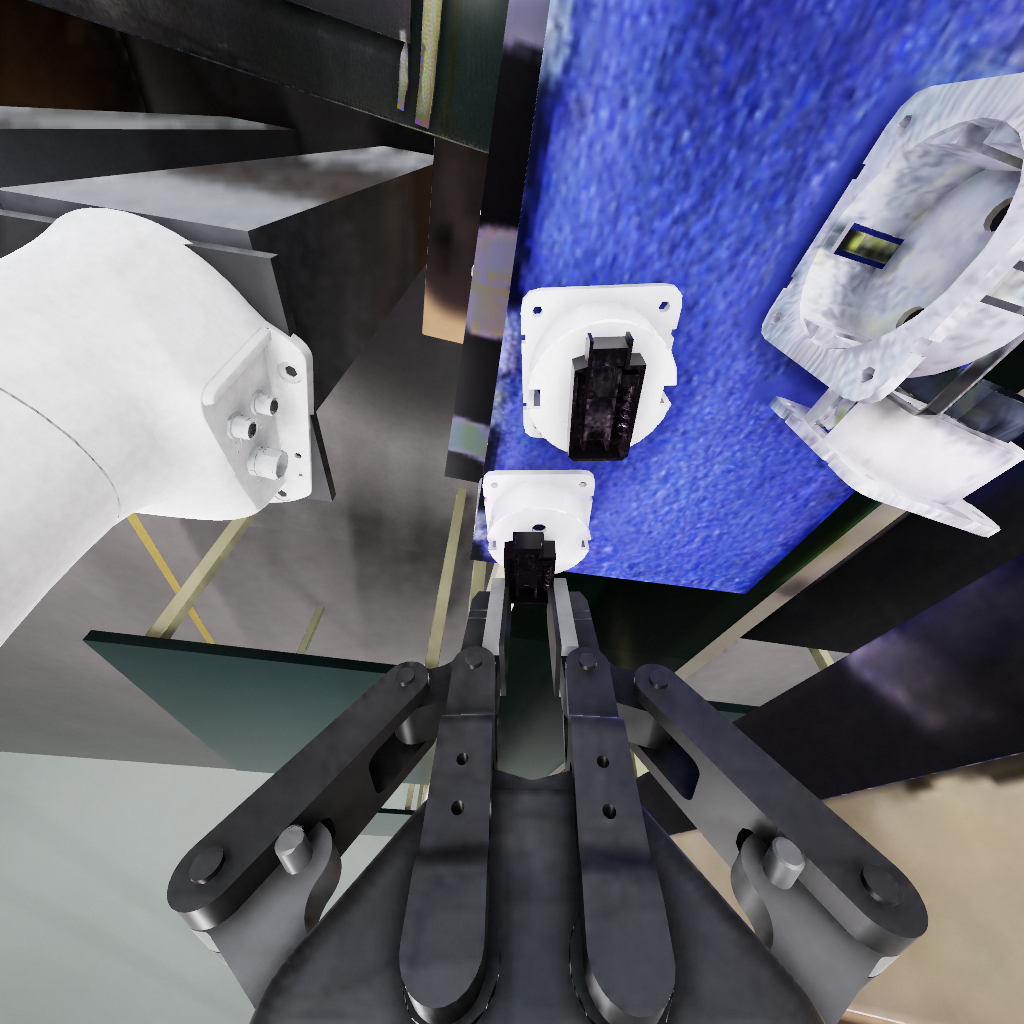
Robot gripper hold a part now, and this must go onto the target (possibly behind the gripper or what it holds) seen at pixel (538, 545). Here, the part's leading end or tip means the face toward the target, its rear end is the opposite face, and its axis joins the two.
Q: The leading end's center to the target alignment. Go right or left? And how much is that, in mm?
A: Right, 3.7 mm
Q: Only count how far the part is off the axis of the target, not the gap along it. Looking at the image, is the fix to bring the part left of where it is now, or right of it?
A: The fix is to bring it right.
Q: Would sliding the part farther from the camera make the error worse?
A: No
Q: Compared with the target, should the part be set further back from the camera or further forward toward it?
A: Further back
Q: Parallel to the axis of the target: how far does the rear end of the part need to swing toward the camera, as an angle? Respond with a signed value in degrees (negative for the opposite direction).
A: 1
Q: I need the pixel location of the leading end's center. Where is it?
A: (529, 562)
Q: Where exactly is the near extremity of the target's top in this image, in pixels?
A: (538, 507)
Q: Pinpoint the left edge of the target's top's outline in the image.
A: (486, 546)
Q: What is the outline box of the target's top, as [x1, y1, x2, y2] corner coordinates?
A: [487, 507, 590, 576]
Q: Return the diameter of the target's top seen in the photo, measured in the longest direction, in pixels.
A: 103 px
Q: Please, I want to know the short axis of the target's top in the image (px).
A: 68 px
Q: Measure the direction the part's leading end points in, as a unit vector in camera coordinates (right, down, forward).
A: [0.03, -0.71, 0.71]
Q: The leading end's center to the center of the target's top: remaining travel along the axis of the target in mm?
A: 12.2 mm
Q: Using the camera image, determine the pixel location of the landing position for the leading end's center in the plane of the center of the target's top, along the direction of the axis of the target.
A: (529, 537)
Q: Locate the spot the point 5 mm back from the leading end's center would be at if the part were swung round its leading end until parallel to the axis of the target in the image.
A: (529, 573)
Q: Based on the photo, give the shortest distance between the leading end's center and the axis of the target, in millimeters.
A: 6.1 mm
